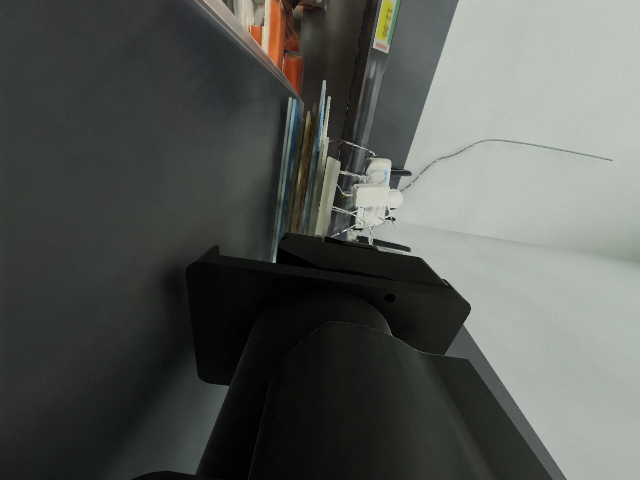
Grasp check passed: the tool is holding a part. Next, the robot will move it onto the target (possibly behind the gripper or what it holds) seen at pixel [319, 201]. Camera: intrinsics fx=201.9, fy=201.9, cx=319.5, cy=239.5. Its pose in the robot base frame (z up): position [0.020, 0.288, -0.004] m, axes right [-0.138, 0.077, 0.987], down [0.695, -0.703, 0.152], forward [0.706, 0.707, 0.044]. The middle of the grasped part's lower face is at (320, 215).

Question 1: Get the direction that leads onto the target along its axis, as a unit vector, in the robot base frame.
[0.00, 0.00, -1.00]

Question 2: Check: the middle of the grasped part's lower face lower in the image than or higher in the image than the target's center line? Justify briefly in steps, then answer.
Leading end at (320, 215), target at (319, 201)
Gap along the axis ≈ 3.8 mm
Pushed straight on, it lands at (317, 214)
Its miss has a component of 13.1 px toward the bottom of the picture
Scale that way ≈ 0.79 px/mm
Offset = 13.1 / 0.79 = 16.6 mm
So: Lower

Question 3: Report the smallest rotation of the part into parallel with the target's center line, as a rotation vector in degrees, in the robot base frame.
[1, 0, 0]

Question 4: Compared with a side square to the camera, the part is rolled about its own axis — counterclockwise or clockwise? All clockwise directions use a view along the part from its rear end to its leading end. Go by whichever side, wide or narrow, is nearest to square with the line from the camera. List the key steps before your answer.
Across its leading end, its midline runs from (312, 261) to (329, 157)
Square to the camera, that would run from (312, 267) to (328, 159)
So it's rolled about 16° counterclockwise
So: Counterclockwise

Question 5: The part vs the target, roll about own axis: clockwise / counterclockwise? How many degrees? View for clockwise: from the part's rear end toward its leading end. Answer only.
17° counterclockwise

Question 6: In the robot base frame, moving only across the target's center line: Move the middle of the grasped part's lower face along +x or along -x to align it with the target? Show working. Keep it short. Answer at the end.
Move toward the bottom of the picture ≈ -16.6 mm, along [0.81, -0.59, 0.00]
Move to the far side ≈ 3.3 mm, along [0.59, 0.81, 0.00]
x: -16.6 × 0.81 + 3.3 × 0.59 = -11.5 mm
So: -x

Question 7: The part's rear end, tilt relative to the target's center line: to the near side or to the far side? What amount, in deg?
1° to the far side
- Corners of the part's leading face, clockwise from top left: (327, 156), (334, 160), (308, 312), (315, 235)
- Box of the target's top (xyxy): [312, 136, 330, 250]
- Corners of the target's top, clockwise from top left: (330, 136), (312, 250), (313, 236), (323, 173)
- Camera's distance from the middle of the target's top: 26.3 cm
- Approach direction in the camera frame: [-0.99, -0.15, -0.04]
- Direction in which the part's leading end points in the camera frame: [-0.99, -0.15, -0.05]
